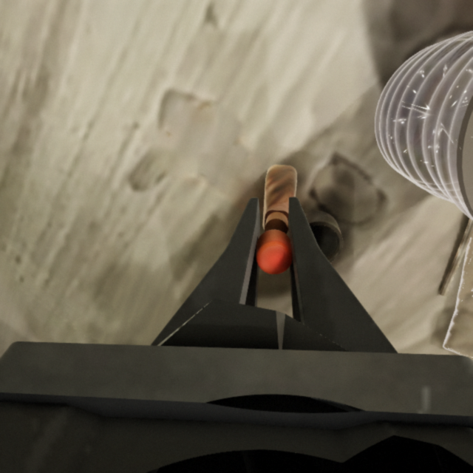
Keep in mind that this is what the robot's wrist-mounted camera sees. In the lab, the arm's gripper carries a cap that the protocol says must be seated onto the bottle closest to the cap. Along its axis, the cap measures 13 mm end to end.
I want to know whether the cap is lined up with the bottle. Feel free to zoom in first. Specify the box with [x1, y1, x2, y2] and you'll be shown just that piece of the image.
[220, 210, 320, 310]
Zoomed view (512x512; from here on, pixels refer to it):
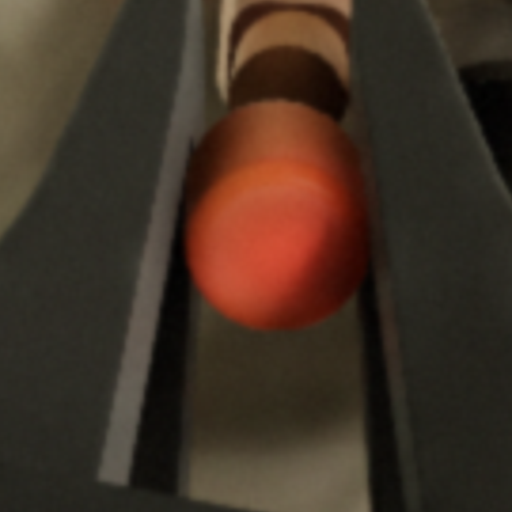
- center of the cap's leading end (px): (275, 180)
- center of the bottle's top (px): (286, 101)
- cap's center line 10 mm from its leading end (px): (276, 233)
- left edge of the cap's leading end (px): (186, 170)
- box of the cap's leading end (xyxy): [186, 95, 365, 262]
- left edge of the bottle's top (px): (227, 94)
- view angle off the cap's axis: 20°
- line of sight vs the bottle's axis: 20°
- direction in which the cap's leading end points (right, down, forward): [0.09, -0.32, 0.94]
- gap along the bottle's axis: 16.8 mm
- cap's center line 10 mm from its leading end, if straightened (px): (268, 237)
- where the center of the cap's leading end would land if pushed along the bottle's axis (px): (285, 101)
